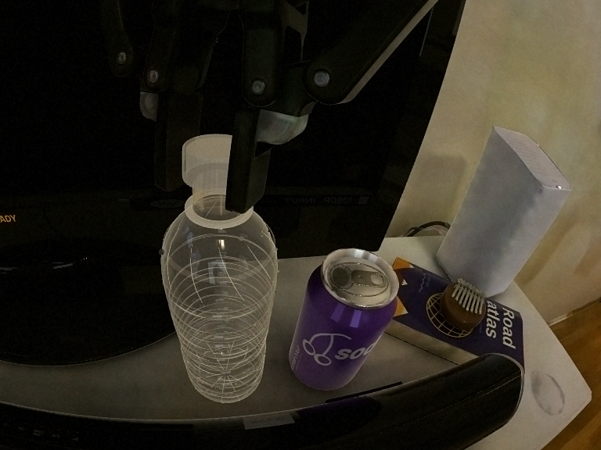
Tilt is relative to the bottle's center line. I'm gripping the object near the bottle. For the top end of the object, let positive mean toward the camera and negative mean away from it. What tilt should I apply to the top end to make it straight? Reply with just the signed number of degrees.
2
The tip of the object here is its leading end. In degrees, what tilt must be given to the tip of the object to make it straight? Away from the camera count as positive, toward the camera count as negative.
+2°
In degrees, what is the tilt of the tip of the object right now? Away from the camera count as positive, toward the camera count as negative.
-2°
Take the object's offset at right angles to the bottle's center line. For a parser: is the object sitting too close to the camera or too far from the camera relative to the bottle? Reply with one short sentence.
It is too close to the camera.
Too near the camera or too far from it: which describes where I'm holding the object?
Too near the camera.
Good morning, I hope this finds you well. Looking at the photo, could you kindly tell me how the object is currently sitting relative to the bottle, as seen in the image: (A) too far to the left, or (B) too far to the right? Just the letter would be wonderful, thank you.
A
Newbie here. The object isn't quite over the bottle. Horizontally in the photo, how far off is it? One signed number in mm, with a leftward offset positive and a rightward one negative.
+1 mm
